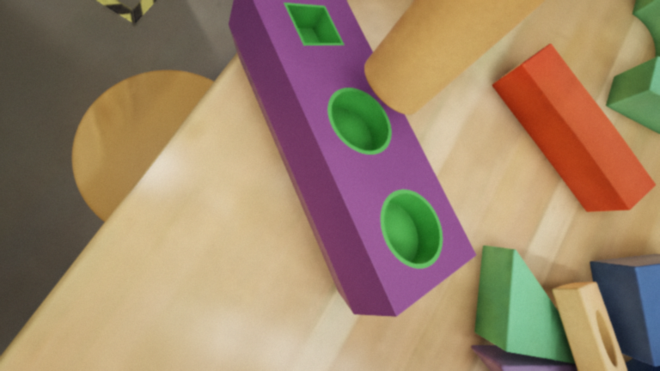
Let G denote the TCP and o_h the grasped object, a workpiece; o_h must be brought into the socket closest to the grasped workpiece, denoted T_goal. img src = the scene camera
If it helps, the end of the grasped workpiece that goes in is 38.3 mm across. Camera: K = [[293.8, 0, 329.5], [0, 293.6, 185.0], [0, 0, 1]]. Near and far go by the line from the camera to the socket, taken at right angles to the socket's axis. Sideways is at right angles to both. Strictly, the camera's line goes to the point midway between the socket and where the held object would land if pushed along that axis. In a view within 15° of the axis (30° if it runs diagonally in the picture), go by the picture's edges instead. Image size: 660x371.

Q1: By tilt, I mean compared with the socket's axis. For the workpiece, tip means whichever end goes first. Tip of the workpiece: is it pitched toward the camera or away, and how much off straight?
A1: Toward, 8°
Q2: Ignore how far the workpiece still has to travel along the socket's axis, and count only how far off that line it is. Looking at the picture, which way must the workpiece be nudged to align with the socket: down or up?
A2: Down
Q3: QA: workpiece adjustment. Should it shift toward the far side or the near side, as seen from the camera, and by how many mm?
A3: Near side, 3.9 mm
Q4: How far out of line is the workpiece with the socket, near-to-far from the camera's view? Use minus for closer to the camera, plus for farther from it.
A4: +3.9 mm
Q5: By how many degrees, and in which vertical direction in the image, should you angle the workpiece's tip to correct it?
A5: 2° up
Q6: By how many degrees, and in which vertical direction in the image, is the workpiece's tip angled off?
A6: 2° down
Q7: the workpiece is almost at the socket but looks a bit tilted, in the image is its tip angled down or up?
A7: its tip is angled down.
